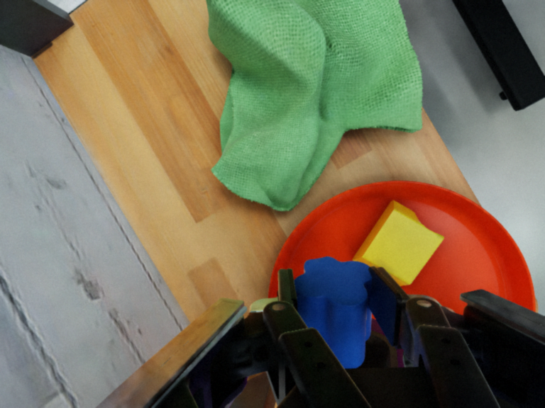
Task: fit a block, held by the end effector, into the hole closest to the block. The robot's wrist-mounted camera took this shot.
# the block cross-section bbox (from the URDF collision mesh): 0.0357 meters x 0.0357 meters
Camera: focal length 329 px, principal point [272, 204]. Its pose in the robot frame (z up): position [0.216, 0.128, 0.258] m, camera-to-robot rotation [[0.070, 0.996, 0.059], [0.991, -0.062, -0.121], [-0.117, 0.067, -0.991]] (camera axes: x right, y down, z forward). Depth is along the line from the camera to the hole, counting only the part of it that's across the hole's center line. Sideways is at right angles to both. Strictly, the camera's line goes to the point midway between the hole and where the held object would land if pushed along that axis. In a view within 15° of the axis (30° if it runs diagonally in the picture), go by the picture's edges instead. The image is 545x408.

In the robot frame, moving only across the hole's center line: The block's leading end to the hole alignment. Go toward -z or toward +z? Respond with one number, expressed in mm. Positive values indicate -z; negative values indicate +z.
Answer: 1.4
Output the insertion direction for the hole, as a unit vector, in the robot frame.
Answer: [0.95, -0.23, -0.20]
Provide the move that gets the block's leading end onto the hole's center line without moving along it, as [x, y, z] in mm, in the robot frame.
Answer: [2.7, 12.7, -1.4]
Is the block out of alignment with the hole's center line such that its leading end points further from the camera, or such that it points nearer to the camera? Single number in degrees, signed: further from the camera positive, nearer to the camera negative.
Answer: 12
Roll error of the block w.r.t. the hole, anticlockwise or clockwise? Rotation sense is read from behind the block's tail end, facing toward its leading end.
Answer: Clockwise
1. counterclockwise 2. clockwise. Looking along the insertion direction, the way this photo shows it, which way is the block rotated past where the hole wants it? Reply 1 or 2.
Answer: 2
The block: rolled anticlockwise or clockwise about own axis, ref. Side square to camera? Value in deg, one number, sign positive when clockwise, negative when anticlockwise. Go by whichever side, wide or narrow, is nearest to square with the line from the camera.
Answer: 16
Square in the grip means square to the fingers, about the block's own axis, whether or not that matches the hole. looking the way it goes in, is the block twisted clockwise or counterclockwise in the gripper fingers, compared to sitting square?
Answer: clockwise
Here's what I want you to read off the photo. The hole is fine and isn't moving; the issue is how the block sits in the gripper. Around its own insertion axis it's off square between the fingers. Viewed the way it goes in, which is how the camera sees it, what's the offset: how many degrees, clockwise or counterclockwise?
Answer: 26 degrees clockwise
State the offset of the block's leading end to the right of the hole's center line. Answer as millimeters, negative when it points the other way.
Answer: -12.4
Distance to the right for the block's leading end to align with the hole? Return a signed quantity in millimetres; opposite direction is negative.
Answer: 12.4
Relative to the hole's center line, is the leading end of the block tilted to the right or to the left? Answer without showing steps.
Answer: Right
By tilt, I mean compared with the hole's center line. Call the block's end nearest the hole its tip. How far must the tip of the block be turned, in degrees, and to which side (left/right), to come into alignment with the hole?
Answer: 9 degrees, left
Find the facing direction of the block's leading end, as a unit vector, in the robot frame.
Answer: [0.94, -0.03, -0.35]
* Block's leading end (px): [333, 337]
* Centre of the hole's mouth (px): [355, 349]
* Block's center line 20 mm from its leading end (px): [333, 308]
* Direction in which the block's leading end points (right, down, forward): [0.08, 0.91, 0.41]
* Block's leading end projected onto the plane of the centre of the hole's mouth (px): [331, 346]
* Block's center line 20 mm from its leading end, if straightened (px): [340, 305]
